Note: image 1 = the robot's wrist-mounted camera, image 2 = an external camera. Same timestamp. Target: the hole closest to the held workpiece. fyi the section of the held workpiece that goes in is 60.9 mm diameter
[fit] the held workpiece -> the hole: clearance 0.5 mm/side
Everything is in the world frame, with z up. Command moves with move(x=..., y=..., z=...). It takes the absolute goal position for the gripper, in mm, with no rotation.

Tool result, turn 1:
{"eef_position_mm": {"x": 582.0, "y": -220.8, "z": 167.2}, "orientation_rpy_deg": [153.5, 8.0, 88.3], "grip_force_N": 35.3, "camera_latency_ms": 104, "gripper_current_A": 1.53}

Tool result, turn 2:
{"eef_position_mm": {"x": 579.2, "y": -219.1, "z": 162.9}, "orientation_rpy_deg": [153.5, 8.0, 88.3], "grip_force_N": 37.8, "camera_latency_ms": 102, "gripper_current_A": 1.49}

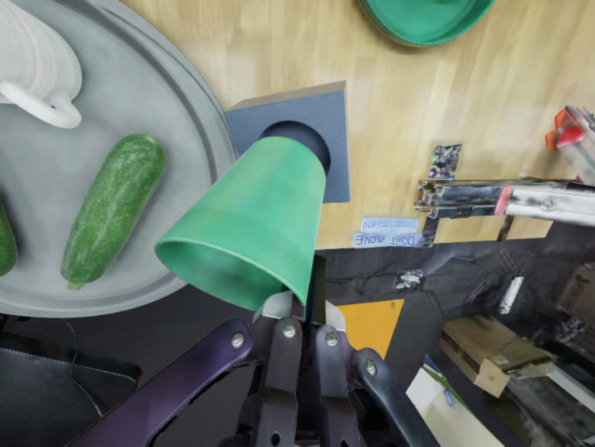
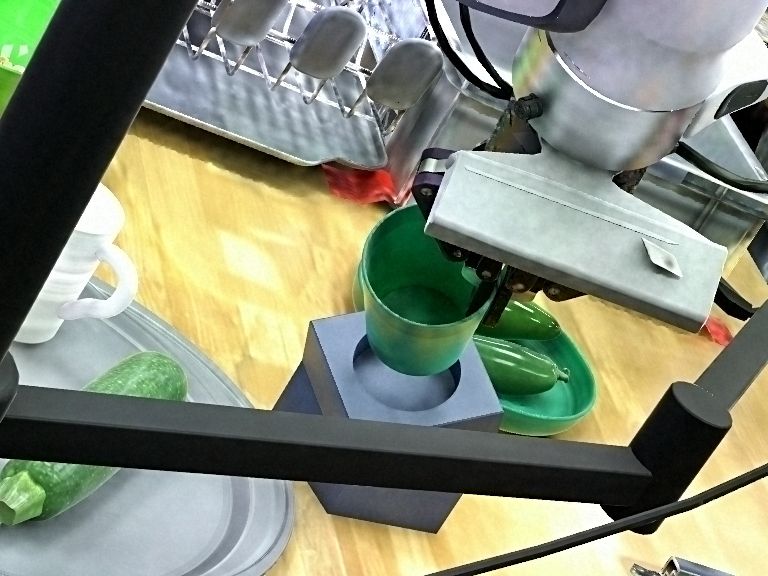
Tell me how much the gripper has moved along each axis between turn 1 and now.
{"x": -2.8, "y": 1.7, "z": -4.3}
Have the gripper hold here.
move(x=579.2, y=-219.1, z=162.9)
